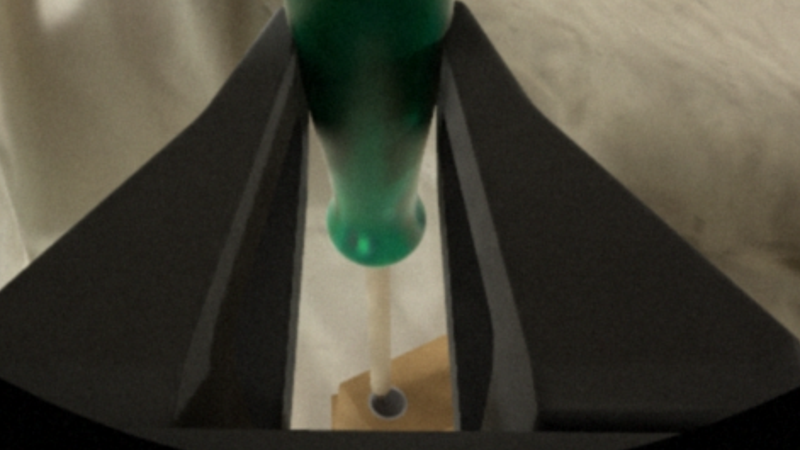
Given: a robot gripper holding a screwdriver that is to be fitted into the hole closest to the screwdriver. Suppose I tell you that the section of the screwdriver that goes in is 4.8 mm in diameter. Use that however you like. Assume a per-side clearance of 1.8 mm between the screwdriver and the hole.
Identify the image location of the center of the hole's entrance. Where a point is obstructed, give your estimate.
[387, 402]
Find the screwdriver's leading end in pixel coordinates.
[381, 397]
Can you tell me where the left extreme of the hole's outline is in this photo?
[371, 399]
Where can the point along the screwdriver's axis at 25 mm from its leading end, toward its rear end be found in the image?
[380, 355]
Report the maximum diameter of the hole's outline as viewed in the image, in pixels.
34
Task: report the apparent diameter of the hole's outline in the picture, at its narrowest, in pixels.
29
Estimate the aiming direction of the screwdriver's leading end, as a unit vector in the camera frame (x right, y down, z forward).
[0.07, 0.47, 0.88]
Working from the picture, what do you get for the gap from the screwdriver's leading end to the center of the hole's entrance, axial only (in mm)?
2
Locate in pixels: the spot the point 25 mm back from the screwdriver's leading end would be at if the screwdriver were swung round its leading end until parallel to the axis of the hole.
[391, 338]
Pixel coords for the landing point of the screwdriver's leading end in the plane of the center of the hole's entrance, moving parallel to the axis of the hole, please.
[380, 401]
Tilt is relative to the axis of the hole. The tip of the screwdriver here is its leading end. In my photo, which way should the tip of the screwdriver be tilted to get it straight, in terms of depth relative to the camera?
Toward the camera
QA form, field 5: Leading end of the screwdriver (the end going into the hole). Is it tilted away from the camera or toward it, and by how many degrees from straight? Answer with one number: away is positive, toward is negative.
10.7°
